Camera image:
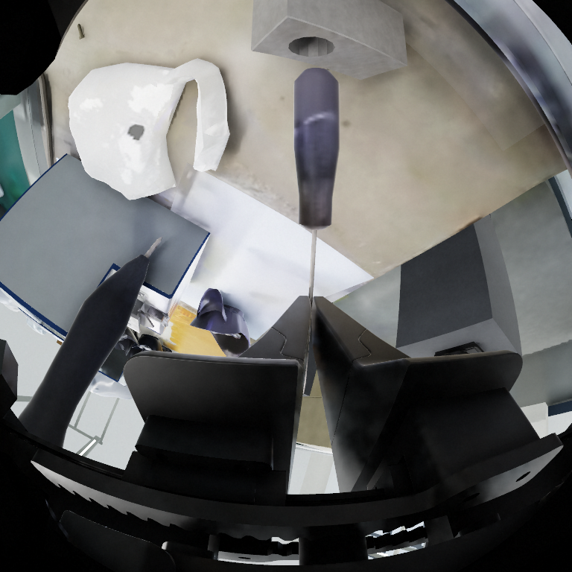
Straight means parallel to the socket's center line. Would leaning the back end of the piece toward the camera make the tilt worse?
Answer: No
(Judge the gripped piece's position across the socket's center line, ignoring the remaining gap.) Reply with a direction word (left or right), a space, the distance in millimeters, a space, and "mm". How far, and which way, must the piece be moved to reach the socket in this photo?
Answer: left 2 mm
